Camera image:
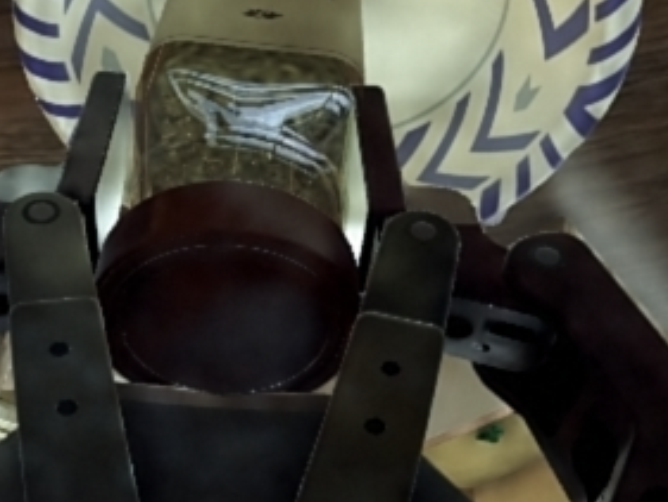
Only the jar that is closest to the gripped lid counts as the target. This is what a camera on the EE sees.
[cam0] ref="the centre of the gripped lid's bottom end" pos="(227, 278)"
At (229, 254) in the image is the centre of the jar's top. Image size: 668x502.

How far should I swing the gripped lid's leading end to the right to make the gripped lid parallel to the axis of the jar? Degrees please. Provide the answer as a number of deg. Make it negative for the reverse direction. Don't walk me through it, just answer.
4

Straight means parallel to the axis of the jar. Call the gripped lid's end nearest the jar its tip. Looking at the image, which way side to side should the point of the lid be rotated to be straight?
Right

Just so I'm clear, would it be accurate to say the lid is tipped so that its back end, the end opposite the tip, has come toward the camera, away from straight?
Yes

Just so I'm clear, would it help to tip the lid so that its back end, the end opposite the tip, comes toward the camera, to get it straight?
No

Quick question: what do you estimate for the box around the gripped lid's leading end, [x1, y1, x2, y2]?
[99, 177, 357, 361]

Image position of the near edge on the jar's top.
(242, 174)

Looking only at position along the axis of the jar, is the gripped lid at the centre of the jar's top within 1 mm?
no

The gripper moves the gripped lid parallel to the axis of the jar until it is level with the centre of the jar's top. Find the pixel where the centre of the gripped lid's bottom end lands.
(231, 252)
